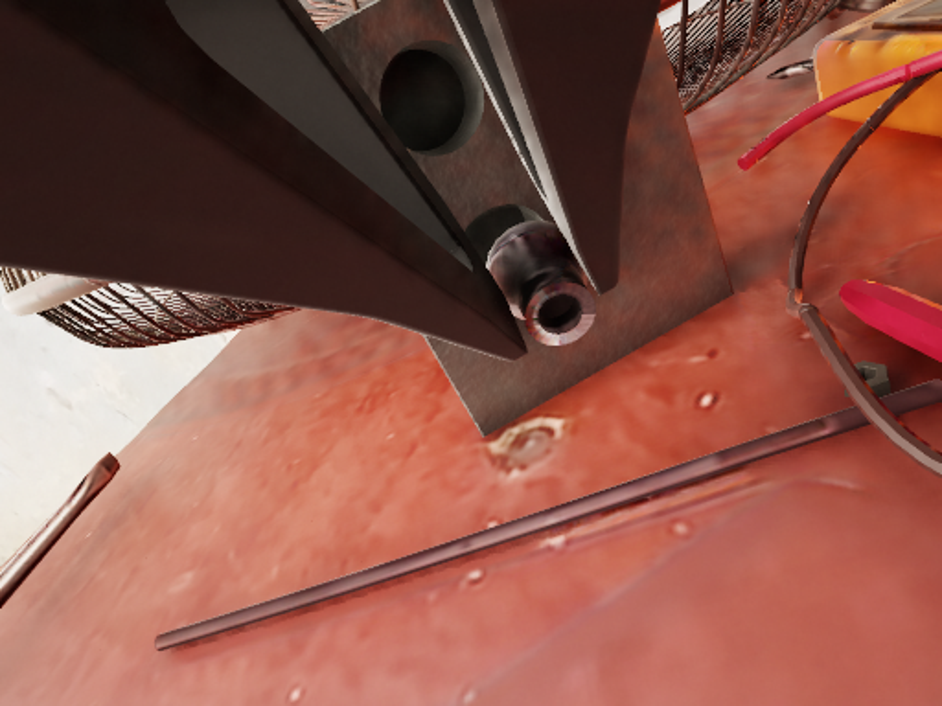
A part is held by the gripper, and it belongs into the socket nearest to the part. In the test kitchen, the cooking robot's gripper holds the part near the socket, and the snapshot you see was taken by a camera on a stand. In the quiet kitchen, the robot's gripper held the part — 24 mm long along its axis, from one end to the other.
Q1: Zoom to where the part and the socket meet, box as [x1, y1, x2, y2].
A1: [430, 100, 710, 380]
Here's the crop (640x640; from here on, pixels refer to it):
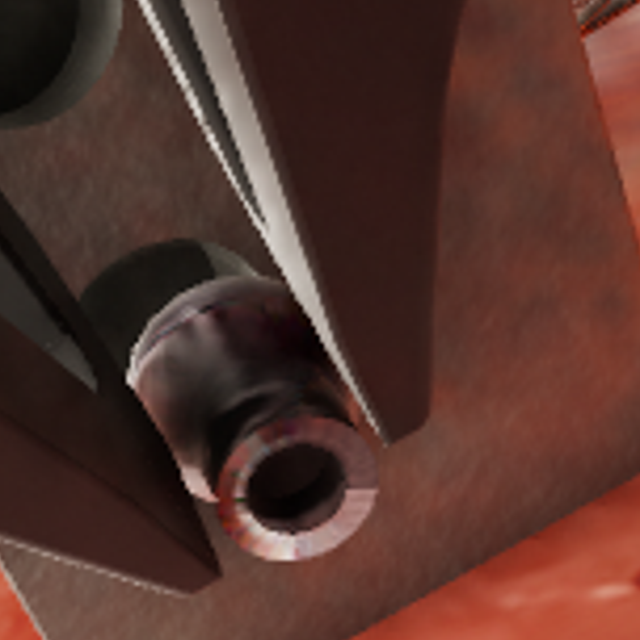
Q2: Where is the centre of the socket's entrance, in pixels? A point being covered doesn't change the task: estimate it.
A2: x=170, y=348
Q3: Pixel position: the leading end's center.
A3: x=229, y=370
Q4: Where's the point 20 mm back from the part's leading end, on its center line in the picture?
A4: x=277, y=465
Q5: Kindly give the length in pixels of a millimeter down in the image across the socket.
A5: 11.7
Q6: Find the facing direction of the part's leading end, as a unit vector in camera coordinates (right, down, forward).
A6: [-0.06, -0.45, 0.89]
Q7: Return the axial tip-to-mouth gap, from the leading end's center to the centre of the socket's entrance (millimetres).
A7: 9.5 mm
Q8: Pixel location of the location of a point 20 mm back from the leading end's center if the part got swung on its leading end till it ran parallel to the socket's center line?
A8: x=332, y=442
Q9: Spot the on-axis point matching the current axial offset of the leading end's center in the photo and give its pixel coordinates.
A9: x=205, y=374
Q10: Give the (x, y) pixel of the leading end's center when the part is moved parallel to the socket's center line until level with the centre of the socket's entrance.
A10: x=192, y=344
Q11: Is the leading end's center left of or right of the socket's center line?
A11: right
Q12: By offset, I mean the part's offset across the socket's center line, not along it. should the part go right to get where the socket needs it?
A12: no
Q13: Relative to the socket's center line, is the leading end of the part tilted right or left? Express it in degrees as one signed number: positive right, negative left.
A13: 10
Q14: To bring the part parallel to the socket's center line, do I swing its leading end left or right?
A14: left
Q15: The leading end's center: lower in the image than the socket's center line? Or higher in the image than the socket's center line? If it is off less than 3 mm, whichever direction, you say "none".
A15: none
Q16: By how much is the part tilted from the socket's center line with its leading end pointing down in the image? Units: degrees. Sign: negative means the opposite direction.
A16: -4
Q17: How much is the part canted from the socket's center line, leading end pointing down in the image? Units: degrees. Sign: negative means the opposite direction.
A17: -4
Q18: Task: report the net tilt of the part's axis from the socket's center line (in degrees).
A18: 11°
